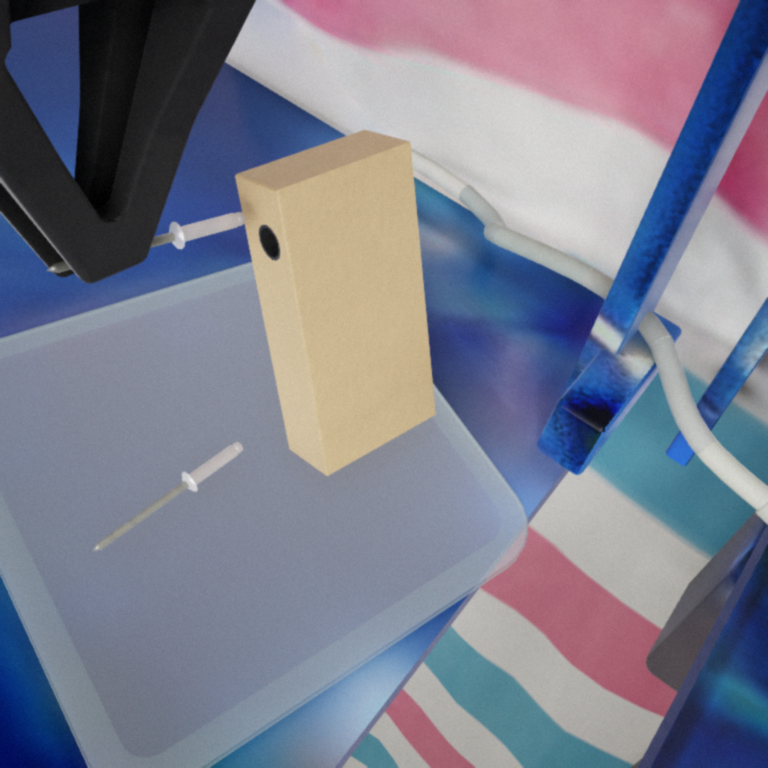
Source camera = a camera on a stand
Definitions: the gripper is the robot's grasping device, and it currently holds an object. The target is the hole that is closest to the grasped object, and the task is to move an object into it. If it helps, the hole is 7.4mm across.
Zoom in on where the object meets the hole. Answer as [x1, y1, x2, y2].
[100, 120, 280, 300]
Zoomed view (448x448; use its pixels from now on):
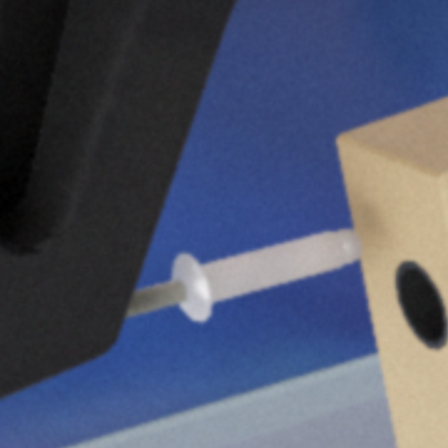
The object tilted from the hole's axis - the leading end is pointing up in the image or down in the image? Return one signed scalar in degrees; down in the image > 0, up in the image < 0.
5
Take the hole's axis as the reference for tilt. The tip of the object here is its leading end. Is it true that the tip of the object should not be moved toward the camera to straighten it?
No
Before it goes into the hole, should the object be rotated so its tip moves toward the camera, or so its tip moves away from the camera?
It should be rotated so its tip moves toward the camera.
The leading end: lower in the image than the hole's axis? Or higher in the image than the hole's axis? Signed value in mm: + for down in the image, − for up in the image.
-7.3
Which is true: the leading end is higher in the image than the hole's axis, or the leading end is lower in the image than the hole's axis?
Higher
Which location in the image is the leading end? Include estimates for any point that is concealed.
(359, 242)
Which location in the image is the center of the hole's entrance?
(421, 305)
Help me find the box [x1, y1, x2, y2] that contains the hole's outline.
[399, 268, 444, 342]
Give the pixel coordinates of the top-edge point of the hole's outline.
(406, 268)
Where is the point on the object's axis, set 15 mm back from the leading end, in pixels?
(216, 280)
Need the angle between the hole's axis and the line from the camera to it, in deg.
63
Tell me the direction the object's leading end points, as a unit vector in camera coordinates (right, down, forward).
[0.76, -0.33, 0.56]
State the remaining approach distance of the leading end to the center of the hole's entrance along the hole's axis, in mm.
3.2 mm
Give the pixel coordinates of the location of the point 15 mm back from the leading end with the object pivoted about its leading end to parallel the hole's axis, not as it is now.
(217, 296)
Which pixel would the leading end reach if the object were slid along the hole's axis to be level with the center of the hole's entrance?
(388, 231)
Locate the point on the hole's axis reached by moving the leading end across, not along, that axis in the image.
(392, 316)
